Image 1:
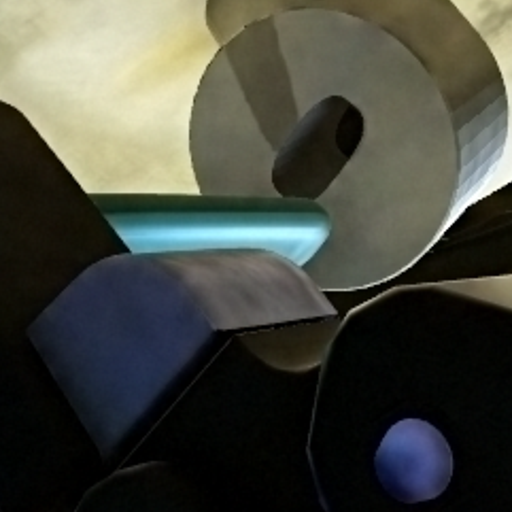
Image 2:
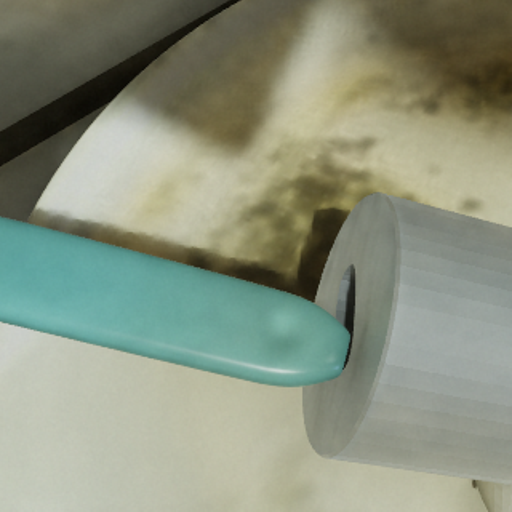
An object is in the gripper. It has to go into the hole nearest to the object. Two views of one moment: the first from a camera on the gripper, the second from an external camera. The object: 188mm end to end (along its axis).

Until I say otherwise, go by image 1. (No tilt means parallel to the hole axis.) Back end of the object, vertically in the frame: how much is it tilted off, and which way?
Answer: 15°, up
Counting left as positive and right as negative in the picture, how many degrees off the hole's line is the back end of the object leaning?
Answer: 4°
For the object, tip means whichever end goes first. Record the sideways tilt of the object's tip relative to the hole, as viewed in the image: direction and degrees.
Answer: Right, 4°
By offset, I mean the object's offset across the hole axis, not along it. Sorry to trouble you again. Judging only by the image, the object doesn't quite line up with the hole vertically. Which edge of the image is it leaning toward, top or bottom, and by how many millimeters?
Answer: Bottom, 14 mm
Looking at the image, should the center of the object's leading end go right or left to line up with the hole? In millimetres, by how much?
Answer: 0 mm
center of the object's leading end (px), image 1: [313, 238]
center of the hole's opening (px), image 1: [316, 150]
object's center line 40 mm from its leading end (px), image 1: [180, 247]
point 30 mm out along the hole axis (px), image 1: [235, 199]
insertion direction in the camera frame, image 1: [0.39, -0.12, 0.91]
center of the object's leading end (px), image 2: [346, 354]
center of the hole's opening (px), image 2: [344, 317]
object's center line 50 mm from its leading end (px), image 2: [36, 276]
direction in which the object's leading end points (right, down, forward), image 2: [0.96, 0.26, 0.05]
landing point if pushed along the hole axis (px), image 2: [359, 357]
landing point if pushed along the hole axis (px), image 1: [318, 234]
